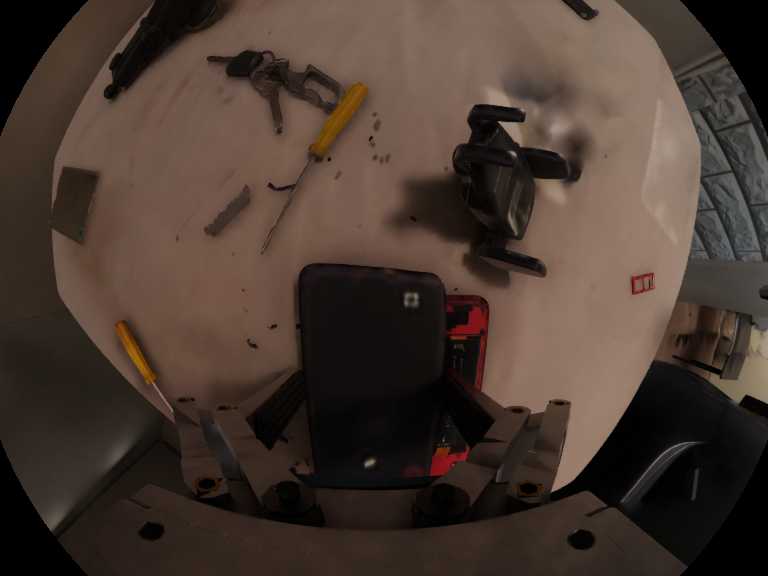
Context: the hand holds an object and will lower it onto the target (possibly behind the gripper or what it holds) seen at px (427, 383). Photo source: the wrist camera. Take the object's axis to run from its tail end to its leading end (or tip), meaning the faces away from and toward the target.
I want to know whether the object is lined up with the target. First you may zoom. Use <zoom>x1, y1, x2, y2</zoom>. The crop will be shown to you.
<zoom>190, 156, 610, 576</zoom>
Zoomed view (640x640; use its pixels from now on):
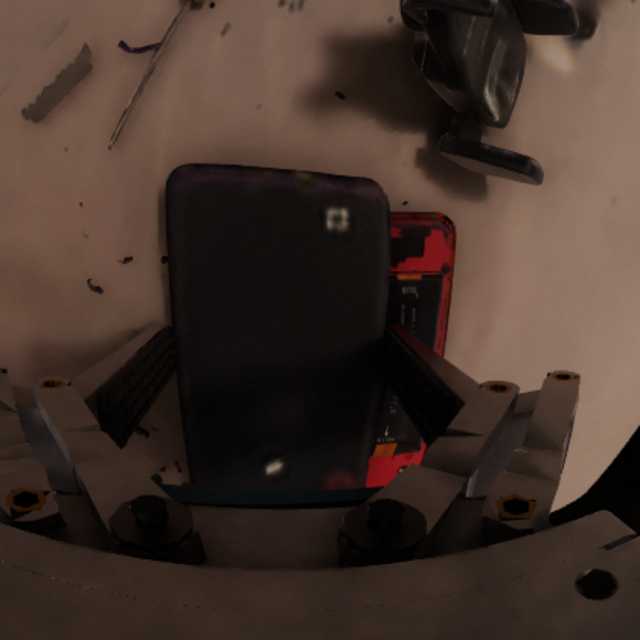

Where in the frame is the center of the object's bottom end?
(276, 379)

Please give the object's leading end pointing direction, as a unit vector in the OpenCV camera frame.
[-0.02, -0.10, 0.99]

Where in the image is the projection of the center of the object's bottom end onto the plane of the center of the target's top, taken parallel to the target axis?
(277, 367)

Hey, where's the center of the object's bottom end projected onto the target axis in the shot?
(365, 357)

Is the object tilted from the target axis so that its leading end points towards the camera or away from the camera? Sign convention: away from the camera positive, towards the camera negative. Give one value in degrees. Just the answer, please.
-0.1

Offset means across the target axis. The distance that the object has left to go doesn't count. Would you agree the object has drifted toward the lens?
No

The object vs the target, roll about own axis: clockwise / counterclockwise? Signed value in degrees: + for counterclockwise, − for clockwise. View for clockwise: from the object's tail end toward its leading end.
-0.6

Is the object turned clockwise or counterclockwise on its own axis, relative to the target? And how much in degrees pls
Clockwise, 0.6°

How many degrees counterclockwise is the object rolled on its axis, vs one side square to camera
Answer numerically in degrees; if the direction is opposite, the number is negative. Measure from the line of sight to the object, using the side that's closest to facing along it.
1.4

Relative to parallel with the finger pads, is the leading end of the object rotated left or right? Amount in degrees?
Can't tell exactly from this view: somewhere between 36.0° left and 31.0° right. I'd look again from closer, or from another side.
